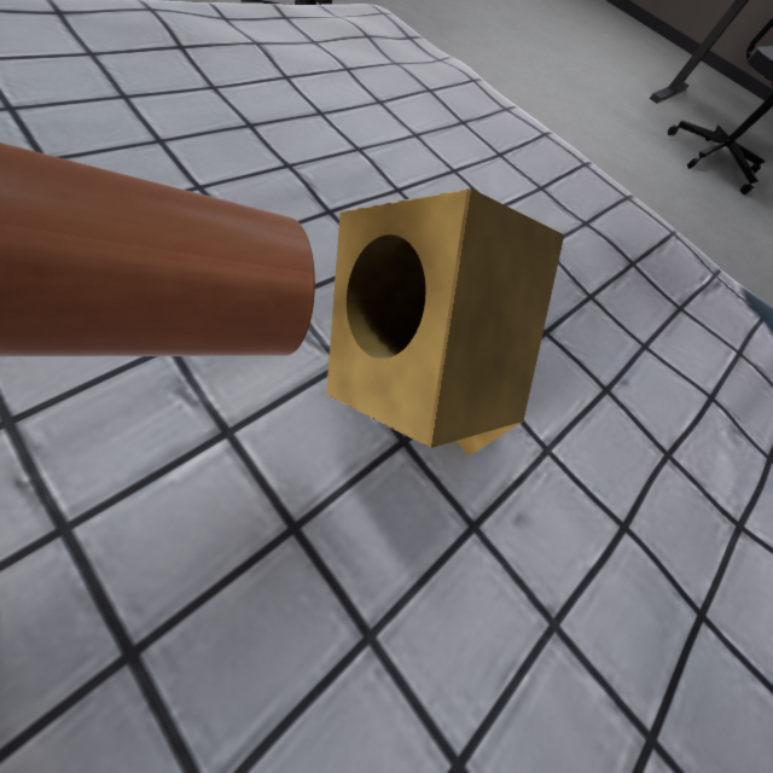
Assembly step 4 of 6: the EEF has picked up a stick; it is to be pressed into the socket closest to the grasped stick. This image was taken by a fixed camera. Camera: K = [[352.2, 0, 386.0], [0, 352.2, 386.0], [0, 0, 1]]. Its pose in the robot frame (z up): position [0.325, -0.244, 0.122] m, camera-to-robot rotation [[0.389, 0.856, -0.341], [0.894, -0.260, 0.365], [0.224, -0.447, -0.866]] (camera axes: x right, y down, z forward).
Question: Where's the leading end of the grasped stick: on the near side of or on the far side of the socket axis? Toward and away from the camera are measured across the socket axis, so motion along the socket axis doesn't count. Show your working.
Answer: Leading end at (285, 289), socket at (381, 298)
Gap along the axis ≈ 23.1 mm
Pushed straight in, it lands at (376, 299)
Its miss has a component of 4.1 px to the far side
Scale that way ≈ 2.72 px/mm
Offset = 4.1 / 2.72 = 1.5 mm
Final answer: Far side
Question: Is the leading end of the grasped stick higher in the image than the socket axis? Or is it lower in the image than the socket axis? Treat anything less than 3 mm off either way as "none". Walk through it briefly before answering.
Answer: Leading end at (285, 289), socket at (381, 298)
Gap along the axis ≈ 23.1 mm
Pushed straight in, it lands at (376, 299)
Its miss has a component of 1.4 px toward the bottom of the picture
Scale that way ≈ 4.36 px/mm
Offset = 1.4 / 4.36 = 0.3 mm
Final answer: none
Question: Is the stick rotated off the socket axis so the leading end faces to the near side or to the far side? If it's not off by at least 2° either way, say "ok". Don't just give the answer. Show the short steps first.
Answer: Leading end at (285, 289)
20 mm back along its center line: (165, 275)
If it were straight, that would be at (166, 276)
The difference has a component of 1.3 px to the far side
At about 1.33 px/mm, that's 1.3 / 1.33 = 1.0 mm
Its back end leans asin(1.0 / 20) = 3° that way, so its leading end points to the near side
Final answer: Near side
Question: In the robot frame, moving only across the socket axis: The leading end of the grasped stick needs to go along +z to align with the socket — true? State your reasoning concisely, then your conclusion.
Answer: Move toward the bottom of the picture ≈ -0.3 mm, along [0.70, -0.26, -0.66]
Move to the far side ≈ -1.5 mm, along [-0.71, -0.26, -0.65]
z: -0.3 × -0.66 + -1.5 × -0.65 = 1.2 mm
Final answer: Yes
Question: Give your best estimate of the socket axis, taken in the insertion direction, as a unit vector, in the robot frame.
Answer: [0.00, 0.93, -0.37]
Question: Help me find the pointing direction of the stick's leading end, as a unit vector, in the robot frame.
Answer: [0.04, 0.94, -0.34]
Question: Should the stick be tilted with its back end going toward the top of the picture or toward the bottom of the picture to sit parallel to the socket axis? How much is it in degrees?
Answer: 0°
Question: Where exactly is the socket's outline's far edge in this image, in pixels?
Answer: (346, 294)
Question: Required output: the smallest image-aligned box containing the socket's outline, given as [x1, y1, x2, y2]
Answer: [346, 234, 425, 358]
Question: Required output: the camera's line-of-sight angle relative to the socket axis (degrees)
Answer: 50
